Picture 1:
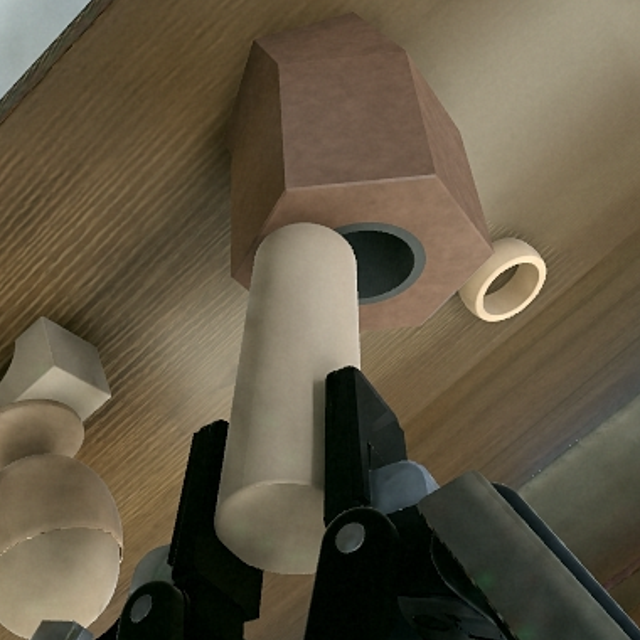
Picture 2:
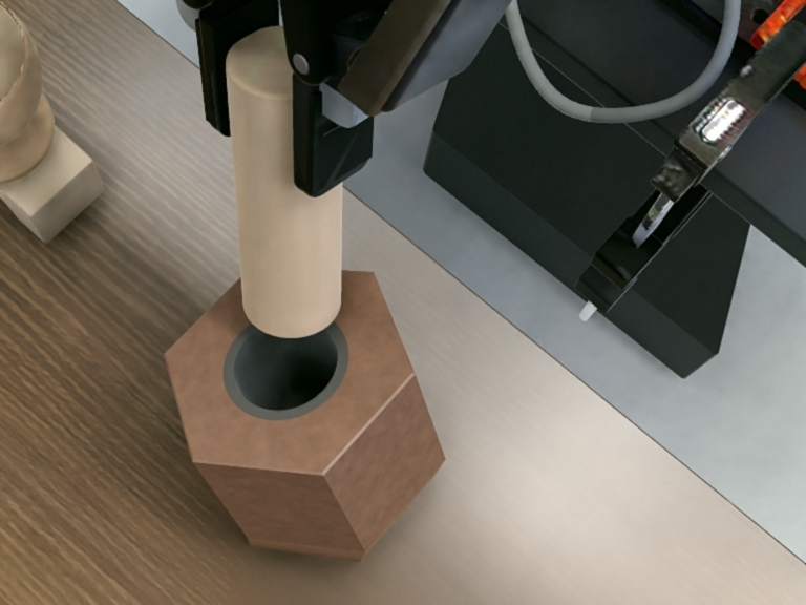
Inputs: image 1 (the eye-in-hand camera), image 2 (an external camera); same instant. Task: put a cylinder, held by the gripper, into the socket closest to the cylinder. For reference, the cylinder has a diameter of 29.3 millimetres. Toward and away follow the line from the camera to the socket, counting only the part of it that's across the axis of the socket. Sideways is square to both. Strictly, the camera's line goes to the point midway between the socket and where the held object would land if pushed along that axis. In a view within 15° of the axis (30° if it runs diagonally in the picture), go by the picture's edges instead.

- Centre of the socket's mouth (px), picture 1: [361, 266]
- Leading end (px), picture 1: [305, 264]
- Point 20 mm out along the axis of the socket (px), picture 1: [368, 320]
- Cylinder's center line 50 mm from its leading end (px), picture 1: [298, 386]
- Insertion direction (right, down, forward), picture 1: [-0.03, -0.79, 0.61]
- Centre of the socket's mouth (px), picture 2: [285, 362]
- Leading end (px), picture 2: [292, 302]
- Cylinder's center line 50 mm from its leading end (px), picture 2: [288, 179]
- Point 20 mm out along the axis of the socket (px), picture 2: [266, 327]
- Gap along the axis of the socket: 0.41 cm
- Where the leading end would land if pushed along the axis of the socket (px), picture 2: [295, 310]
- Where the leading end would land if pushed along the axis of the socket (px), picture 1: [304, 254]
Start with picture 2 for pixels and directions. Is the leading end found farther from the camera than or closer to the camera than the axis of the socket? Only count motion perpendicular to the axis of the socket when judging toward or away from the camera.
Farther
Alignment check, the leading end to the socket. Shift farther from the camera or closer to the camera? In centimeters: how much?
Closer, 1.57 cm
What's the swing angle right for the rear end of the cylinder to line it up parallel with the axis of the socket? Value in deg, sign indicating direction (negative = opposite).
-16
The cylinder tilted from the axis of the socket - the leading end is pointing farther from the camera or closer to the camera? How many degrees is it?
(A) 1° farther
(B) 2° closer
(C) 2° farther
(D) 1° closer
B
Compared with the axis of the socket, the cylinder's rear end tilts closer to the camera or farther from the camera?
Farther
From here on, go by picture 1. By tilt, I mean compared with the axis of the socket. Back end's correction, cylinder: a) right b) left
a
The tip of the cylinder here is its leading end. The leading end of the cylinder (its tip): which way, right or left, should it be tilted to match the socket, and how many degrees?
Left, 3°
